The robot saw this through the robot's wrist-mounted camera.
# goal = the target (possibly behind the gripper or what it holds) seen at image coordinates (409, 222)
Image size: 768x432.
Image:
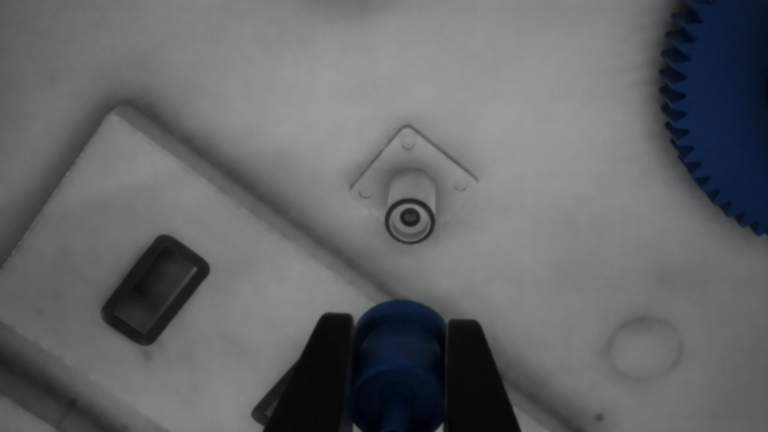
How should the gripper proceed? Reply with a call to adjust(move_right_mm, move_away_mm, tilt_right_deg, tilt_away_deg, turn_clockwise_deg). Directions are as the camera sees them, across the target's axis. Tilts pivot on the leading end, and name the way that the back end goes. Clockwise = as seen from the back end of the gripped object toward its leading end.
adjust(-0.4, -7.6, 0, -1, 0)
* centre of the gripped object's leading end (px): (401, 341)
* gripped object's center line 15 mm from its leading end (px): (397, 404)
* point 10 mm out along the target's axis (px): (407, 248)
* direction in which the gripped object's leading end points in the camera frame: [0.06, -0.41, 0.91]
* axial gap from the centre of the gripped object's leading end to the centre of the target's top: 25.0 mm
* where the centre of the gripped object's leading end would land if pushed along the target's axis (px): (408, 263)
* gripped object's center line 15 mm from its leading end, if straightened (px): (396, 402)
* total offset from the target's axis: 7.6 mm
